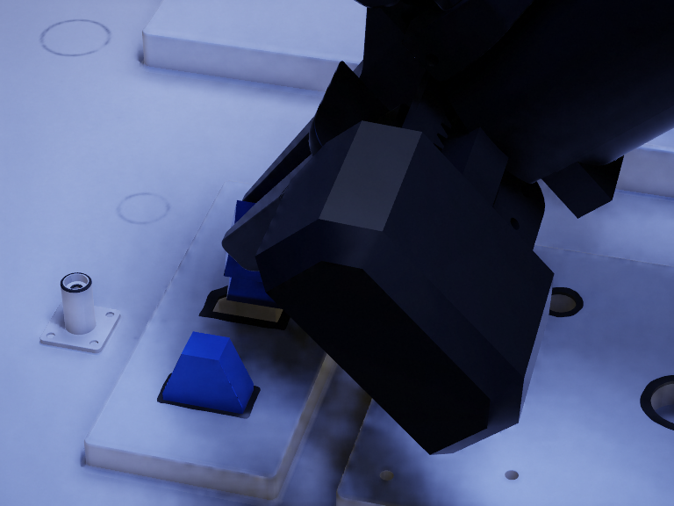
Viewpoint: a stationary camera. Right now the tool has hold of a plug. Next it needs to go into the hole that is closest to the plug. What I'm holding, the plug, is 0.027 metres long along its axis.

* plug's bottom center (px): [258, 294]
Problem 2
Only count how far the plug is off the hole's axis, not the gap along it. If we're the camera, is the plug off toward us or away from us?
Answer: toward us
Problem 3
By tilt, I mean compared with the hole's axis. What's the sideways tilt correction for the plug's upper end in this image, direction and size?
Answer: Left, 11°
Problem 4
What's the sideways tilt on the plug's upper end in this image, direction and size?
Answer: Right, 11°
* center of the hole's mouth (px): [250, 306]
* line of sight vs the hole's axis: 51°
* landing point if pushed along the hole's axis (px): [259, 309]
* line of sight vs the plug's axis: 46°
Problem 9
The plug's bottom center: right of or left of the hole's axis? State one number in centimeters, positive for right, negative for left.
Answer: 0.24
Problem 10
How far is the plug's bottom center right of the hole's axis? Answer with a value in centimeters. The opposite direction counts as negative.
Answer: 0.24
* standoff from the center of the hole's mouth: 0.52 cm
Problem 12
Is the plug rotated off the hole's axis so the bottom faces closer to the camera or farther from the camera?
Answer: farther
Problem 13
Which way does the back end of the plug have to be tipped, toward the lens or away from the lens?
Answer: Away from the lens
